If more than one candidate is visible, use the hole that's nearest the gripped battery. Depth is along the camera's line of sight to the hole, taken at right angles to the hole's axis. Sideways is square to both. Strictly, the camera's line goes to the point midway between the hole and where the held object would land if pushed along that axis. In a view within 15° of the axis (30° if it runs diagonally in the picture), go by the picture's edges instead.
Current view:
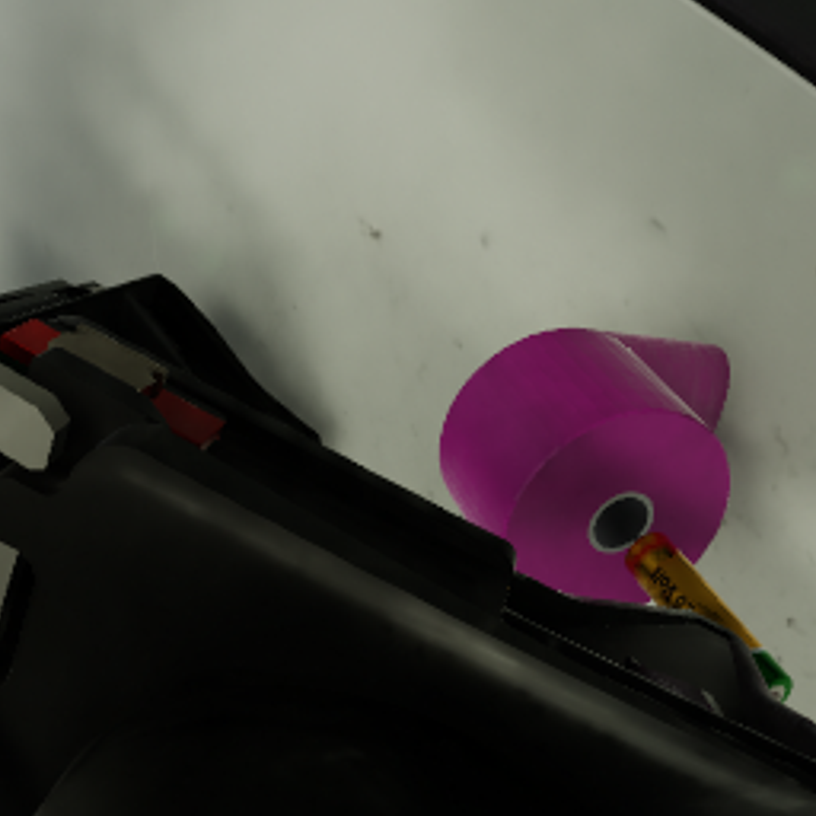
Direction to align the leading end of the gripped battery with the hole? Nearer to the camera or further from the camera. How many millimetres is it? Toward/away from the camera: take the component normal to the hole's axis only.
0.1 mm further
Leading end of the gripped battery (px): (645, 551)
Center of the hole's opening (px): (621, 523)
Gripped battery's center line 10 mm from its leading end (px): (672, 582)
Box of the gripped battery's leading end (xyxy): [623, 530, 668, 571]
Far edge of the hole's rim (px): (634, 539)
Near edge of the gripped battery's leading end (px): (635, 538)
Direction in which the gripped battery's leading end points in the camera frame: [-0.50, -0.58, 0.64]
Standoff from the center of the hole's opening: 10.2 mm
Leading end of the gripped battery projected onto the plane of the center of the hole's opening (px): (622, 521)
